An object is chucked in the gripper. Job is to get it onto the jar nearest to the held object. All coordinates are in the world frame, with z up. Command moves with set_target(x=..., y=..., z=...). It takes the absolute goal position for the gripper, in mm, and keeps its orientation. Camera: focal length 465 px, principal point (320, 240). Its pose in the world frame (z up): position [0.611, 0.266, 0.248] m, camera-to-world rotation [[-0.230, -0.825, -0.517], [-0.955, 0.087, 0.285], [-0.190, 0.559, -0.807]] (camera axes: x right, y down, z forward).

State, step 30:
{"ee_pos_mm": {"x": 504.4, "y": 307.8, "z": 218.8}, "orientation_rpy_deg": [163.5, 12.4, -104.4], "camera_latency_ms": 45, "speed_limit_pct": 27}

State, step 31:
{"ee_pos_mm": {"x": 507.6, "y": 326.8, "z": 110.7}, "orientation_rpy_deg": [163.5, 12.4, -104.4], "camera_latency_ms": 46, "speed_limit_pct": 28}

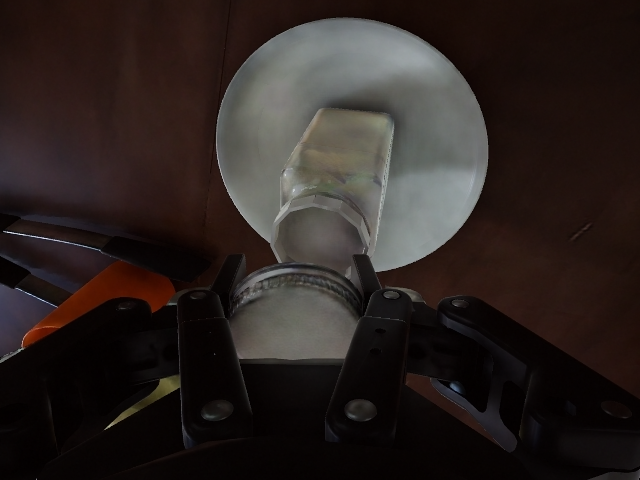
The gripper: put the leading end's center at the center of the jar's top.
set_target(x=509.2, y=326.6, z=74.5)
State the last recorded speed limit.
28%
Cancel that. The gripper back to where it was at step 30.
set_target(x=504.4, y=307.8, z=218.8)
